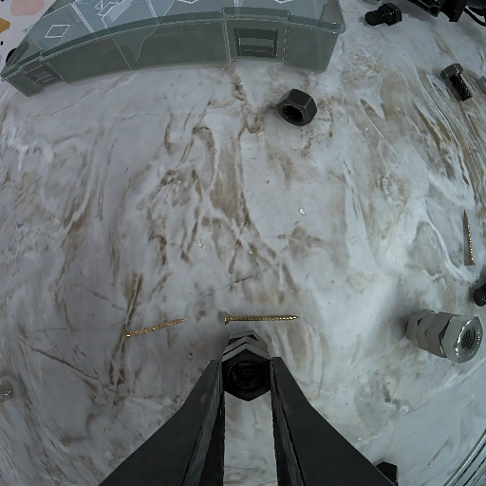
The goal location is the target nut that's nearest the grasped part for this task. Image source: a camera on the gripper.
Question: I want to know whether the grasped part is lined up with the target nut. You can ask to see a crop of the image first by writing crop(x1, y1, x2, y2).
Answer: crop(200, 330, 300, 430)
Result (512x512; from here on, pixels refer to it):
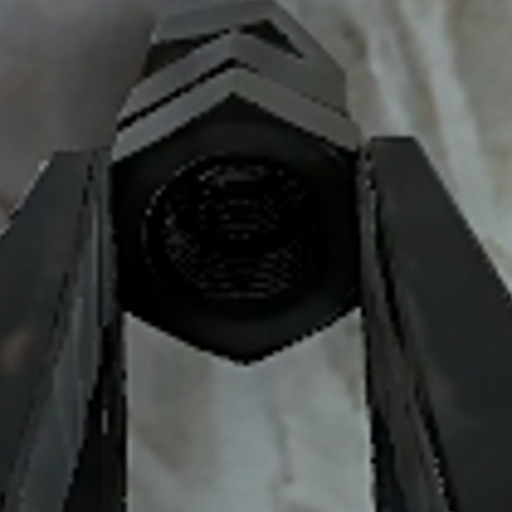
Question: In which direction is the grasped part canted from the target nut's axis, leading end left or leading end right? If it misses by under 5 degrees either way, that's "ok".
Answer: ok
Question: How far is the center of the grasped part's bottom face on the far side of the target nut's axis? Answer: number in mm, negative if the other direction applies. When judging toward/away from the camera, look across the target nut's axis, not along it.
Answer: -0.3
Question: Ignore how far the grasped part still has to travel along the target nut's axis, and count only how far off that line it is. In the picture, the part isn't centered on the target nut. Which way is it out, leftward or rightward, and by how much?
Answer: Rightward, 0.7 mm
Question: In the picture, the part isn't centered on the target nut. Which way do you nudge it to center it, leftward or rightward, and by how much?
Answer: Leftward, 0.7 mm
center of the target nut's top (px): (235, 185)
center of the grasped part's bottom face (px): (243, 192)
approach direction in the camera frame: [0.05, 0.11, 0.99]
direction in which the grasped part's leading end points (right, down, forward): [0.04, 0.17, 0.98]
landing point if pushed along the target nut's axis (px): (244, 182)
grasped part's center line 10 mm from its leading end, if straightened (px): (238, 238)
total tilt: 4 degrees
